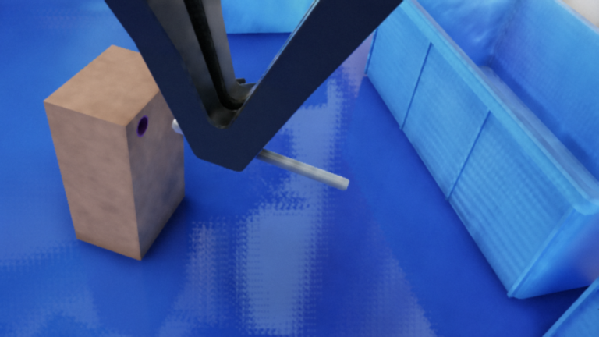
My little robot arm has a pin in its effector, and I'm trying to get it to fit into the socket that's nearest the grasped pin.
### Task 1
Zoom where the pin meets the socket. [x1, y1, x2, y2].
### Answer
[110, 50, 310, 250]
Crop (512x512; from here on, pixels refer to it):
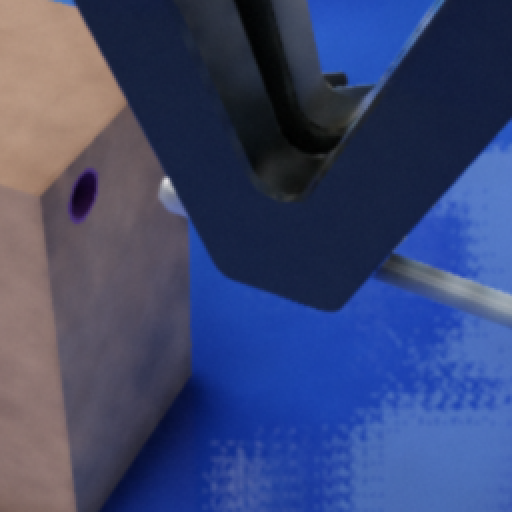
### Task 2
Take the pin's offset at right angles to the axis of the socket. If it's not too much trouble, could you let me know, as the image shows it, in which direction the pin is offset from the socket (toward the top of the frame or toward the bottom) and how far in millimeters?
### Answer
Toward the top of the frame, 3.3 mm
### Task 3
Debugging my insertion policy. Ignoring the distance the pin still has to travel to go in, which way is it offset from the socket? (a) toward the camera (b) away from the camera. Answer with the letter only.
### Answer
a
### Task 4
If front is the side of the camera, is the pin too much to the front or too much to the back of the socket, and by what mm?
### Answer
Too much to the front, 3.7 mm.
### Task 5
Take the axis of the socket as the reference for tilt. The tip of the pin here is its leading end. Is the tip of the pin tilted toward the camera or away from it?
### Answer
toward
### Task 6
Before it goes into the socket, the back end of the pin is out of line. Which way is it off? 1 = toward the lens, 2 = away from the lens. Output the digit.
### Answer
2
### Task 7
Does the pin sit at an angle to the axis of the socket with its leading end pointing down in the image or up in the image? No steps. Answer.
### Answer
Up
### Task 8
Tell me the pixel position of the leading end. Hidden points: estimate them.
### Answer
[163, 186]
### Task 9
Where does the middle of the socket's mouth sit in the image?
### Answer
[83, 195]
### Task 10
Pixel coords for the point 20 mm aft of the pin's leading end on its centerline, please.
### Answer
[345, 252]
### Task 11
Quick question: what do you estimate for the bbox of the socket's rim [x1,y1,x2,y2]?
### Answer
[71, 172, 96, 218]
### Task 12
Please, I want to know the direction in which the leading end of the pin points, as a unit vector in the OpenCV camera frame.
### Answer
[-0.94, -0.34, 0.08]
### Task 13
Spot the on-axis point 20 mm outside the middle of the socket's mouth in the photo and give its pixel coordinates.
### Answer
[260, 250]
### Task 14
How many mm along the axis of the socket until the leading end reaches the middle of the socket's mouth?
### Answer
9.5 mm
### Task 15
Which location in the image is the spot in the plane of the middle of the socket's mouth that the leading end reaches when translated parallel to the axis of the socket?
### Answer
[78, 160]
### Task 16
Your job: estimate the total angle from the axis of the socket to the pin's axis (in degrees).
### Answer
4
